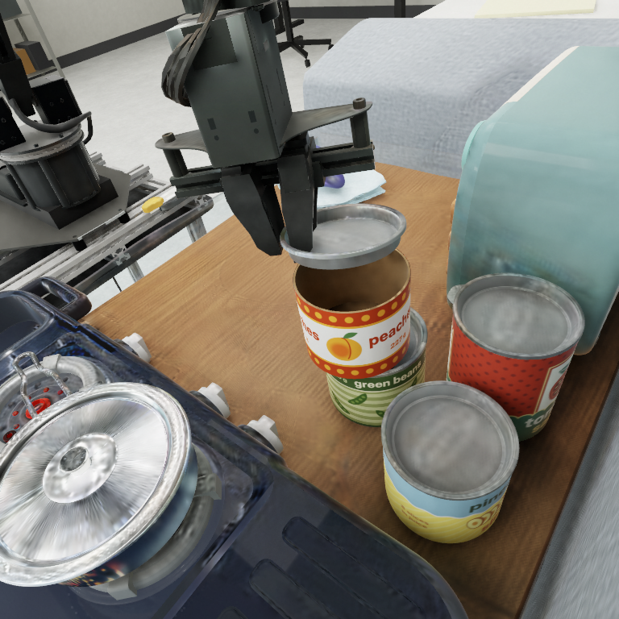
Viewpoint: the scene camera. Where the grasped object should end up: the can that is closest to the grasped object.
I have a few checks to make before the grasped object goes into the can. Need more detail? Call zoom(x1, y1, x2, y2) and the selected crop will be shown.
zoom(260, 140, 500, 380)
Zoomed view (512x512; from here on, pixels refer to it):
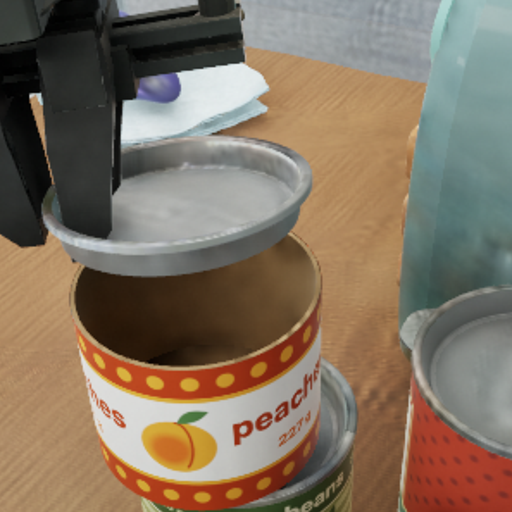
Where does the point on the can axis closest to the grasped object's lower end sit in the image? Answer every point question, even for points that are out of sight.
(187, 225)
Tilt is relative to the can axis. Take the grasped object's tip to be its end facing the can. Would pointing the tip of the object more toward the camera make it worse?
Yes
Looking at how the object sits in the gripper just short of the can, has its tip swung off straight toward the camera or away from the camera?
Its tip has swung 11° toward the camera.
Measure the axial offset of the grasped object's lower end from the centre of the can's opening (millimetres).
18 mm
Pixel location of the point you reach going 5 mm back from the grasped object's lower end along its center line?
(175, 200)
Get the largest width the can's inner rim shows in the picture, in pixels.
243 px
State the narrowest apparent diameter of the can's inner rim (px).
151 px
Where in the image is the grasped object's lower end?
(178, 219)
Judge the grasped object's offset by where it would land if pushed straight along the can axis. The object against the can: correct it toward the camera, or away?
toward the camera
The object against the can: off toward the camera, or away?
away
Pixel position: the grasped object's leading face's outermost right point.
(299, 203)
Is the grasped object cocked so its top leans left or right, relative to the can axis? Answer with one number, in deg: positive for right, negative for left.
-1
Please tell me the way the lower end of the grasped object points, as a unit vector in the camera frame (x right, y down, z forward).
[0.15, 0.83, 0.53]
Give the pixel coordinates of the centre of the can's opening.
(193, 283)
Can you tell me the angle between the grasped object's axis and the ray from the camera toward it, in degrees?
66°
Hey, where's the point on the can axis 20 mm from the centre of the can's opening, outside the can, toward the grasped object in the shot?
(186, 220)
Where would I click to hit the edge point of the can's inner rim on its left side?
(73, 297)
